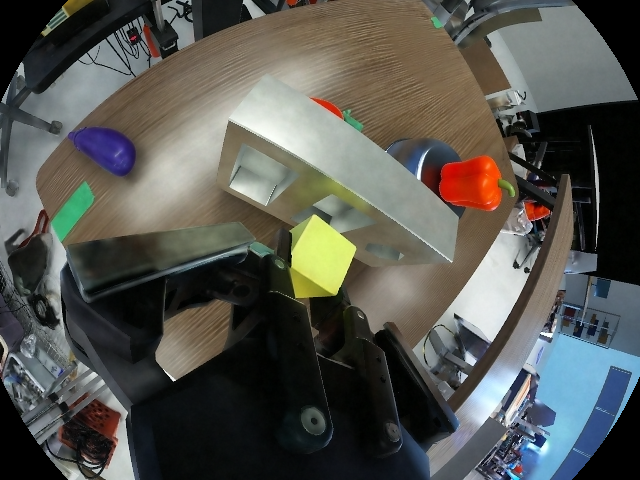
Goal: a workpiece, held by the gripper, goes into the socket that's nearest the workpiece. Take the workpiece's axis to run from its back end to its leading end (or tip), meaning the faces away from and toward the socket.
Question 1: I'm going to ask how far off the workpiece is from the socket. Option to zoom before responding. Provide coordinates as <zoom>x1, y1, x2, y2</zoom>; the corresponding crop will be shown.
<zoom>270, 150, 430, 310</zoom>
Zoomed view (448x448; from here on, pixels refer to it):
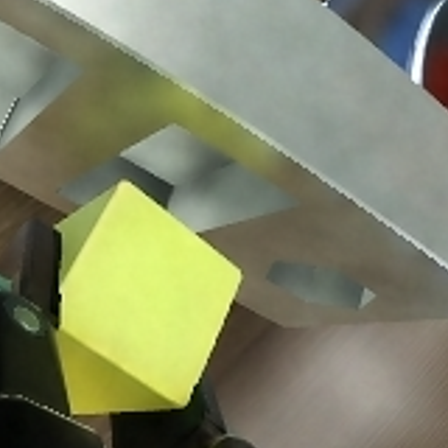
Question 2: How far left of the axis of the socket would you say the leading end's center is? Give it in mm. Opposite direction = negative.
6
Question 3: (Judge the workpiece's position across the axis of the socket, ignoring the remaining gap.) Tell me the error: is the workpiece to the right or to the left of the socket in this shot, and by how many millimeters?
To the left, 6 millimeters
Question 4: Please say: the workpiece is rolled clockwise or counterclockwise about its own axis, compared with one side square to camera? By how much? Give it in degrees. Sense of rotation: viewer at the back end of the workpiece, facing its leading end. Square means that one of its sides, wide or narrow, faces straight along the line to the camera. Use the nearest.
Clockwise, 18°
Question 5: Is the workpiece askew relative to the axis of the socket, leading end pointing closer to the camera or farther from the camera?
Farther
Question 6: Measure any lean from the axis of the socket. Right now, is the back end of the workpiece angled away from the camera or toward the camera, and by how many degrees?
Toward the camera, 11 degrees
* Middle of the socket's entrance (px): (162, 196)
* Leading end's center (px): (109, 262)
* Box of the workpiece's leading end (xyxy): [6, 175, 246, 319]
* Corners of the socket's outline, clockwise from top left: (54, 191), (174, 122), (303, 204), (154, 244)
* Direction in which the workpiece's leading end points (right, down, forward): [0.40, -0.79, 0.47]
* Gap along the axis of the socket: 17 mm
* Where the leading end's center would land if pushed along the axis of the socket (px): (136, 193)
